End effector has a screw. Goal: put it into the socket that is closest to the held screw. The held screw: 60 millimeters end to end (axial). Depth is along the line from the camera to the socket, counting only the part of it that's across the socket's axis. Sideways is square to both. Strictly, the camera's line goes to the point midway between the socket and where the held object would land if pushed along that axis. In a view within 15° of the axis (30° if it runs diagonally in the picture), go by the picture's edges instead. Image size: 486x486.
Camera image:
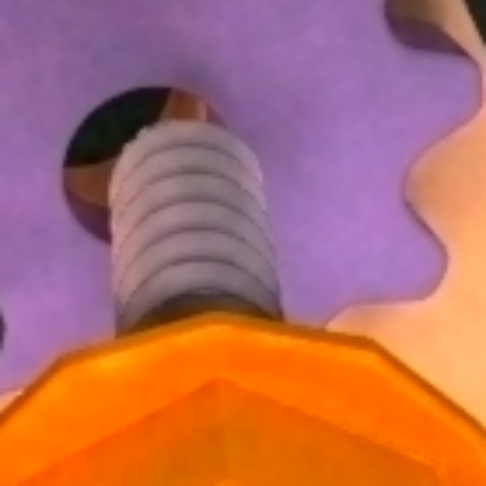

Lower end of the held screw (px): (186, 179)
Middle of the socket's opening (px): (148, 169)
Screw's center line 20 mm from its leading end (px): (200, 320)
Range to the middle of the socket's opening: 18.5 cm
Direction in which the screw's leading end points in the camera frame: [0.03, -0.54, 0.84]
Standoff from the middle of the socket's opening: 4.4 mm
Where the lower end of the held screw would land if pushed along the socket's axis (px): (172, 158)
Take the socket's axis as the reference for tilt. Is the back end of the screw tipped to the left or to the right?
left
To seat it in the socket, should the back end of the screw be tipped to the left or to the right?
right
